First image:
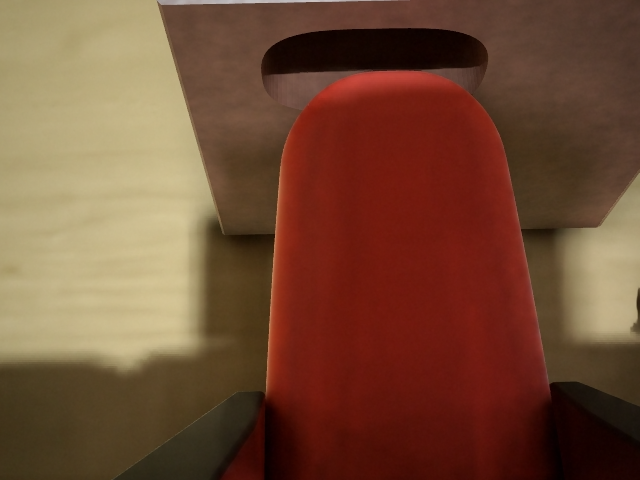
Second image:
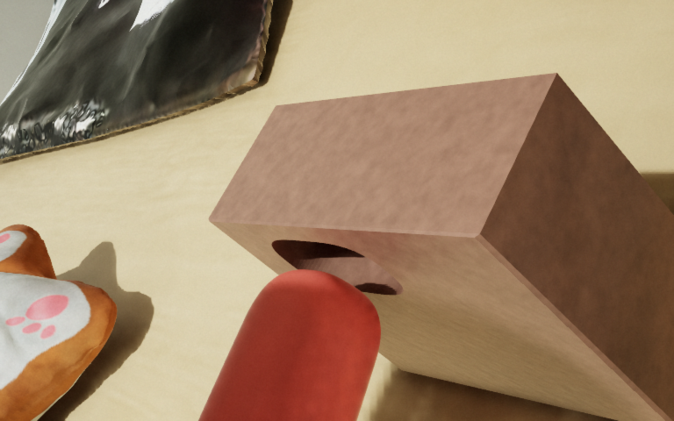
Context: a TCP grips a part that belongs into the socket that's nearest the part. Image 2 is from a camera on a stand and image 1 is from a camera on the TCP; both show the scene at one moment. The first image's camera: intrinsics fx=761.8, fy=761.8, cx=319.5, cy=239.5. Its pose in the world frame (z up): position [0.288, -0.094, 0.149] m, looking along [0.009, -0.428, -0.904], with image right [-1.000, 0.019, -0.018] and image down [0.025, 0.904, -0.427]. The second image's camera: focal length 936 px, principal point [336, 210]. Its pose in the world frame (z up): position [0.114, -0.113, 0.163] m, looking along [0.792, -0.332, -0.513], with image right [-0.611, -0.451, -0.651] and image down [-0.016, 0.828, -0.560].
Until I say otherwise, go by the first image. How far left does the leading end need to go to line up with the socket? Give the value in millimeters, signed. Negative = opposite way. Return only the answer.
2.0
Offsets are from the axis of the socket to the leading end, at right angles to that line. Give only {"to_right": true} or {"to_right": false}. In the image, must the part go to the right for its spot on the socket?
{"to_right": false}
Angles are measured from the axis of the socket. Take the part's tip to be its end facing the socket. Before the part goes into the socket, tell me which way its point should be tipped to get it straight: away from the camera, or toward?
Away
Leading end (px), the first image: [386, 85]
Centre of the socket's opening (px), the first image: [373, 73]
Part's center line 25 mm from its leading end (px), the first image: [395, 232]
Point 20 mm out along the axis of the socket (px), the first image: [380, 180]
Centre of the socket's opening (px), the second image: [334, 267]
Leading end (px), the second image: [332, 277]
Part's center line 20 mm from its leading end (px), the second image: [298, 362]
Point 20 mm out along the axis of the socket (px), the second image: [293, 345]
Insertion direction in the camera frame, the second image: [0.45, -0.83, 0.33]
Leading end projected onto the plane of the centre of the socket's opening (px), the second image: [338, 266]
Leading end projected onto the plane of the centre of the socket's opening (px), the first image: [385, 70]
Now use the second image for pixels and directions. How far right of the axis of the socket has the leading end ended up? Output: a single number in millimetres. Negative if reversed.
0.6
